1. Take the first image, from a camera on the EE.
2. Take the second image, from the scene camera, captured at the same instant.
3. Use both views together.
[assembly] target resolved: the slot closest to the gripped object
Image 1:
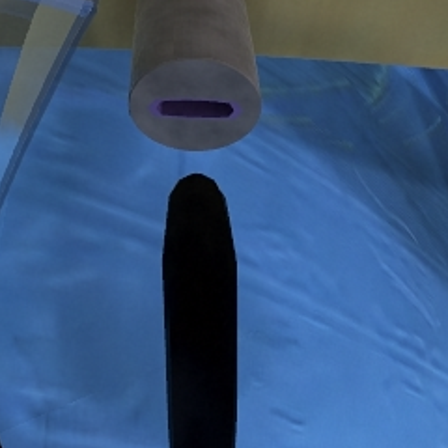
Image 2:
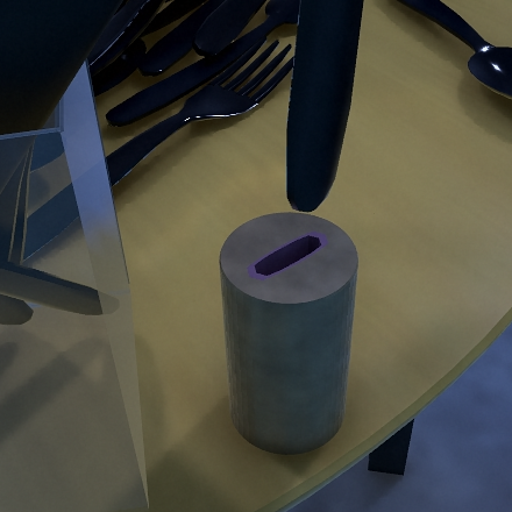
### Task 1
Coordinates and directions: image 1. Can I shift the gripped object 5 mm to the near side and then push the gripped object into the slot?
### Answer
Not yet. Swing the gripped object's tail end 4° to the near side, pivoting on its leading end. Then make that move, and guide it straight in.
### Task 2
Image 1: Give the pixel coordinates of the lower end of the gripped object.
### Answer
(197,177)
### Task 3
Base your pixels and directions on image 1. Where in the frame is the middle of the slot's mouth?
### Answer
(195,108)
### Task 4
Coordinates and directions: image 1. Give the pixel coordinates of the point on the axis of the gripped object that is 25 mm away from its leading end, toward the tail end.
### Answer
(197,283)
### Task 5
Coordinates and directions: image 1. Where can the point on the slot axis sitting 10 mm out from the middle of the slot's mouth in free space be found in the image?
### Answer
(196,139)
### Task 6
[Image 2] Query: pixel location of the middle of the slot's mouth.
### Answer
(288,255)
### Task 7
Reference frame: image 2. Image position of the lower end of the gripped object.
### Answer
(309,206)
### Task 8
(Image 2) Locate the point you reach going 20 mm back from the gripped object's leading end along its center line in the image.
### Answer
(317,116)
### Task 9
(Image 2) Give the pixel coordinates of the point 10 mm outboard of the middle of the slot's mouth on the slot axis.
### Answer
(288,216)
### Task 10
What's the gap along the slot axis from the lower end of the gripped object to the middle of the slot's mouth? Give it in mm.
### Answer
16 mm
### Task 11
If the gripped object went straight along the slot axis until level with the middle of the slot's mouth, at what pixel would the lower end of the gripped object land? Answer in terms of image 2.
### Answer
(307,268)
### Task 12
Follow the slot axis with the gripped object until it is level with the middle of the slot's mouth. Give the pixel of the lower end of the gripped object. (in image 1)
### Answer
(195,126)
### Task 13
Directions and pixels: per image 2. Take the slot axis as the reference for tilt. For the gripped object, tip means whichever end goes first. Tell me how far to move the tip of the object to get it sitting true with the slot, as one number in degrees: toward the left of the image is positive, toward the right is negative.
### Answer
-2°
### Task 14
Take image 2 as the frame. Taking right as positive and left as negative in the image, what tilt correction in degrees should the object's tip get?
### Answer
2°
